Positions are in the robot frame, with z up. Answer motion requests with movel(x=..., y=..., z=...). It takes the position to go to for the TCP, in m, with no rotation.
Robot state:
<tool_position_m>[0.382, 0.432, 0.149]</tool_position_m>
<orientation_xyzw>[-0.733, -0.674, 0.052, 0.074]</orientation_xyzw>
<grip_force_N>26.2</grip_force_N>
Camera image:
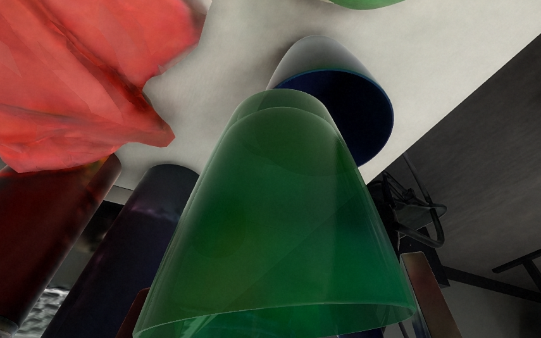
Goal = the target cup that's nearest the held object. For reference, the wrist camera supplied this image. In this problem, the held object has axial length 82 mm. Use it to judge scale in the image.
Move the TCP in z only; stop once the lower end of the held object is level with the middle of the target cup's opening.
movel(x=0.382, y=0.432, z=0.141)
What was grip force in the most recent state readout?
26.2 N
